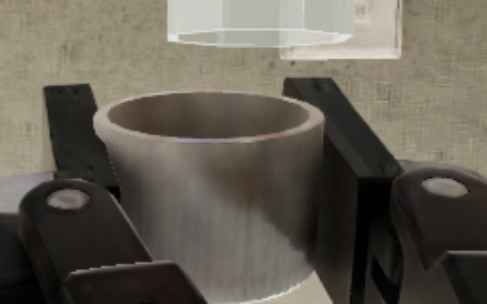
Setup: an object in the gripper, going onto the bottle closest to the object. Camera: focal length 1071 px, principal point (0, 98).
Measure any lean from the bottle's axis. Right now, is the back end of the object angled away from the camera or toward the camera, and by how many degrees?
Away from the camera, 16 degrees
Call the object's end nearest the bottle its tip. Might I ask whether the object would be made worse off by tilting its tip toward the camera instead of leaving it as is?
Yes
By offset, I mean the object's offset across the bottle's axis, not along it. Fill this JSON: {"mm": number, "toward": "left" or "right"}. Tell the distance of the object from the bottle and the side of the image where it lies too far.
{"mm": 6.7, "toward": "left"}
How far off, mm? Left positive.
6.7 mm
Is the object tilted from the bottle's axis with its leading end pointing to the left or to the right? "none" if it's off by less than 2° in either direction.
none
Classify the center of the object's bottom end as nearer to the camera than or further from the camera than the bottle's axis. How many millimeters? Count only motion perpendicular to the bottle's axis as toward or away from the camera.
Unclear from this view: probably between 6.0 mm nearer and 6.0 mm further. A closer look or another angle would help.
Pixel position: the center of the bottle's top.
(256, 38)
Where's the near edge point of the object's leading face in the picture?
(203, 142)
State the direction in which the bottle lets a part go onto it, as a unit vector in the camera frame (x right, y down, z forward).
[0.02, -1.00, 0.04]
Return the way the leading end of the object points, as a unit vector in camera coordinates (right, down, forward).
[-0.03, -0.97, -0.23]
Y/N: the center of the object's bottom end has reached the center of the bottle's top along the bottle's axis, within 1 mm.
no
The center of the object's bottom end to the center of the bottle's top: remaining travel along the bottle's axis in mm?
10.6 mm
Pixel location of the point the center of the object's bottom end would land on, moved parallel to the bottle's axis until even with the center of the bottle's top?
(207, 37)
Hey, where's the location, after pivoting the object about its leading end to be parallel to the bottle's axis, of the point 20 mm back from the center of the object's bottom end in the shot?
(204, 253)
